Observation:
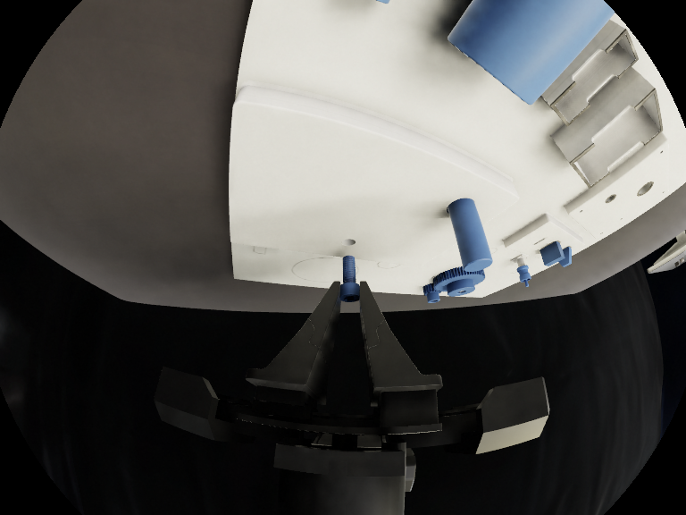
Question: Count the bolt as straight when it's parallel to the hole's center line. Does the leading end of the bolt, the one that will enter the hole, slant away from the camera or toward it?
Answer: away
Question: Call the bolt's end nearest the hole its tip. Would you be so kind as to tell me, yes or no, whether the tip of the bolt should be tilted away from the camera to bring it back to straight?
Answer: No
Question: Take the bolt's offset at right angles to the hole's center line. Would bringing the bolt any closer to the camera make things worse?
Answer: No
